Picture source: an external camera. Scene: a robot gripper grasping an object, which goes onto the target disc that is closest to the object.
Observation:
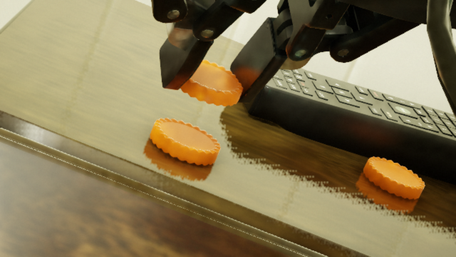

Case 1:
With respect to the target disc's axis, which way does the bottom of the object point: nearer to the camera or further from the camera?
Further
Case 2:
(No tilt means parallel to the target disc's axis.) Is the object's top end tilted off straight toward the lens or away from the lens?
Toward the lens, 6 degrees.
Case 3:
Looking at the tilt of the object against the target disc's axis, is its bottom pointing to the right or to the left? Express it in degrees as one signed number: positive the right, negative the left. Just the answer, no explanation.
+1
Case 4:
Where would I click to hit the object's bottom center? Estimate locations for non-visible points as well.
(204, 88)
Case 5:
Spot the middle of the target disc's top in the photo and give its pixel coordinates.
(188, 134)
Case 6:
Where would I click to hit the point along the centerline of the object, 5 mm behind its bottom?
(208, 78)
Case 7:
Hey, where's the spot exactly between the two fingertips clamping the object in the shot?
(203, 79)
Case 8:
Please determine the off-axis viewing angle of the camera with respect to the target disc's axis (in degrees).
71°
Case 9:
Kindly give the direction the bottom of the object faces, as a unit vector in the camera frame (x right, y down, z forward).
[-0.35, 0.84, 0.41]
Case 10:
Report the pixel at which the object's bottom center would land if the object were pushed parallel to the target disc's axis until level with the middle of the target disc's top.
(186, 132)
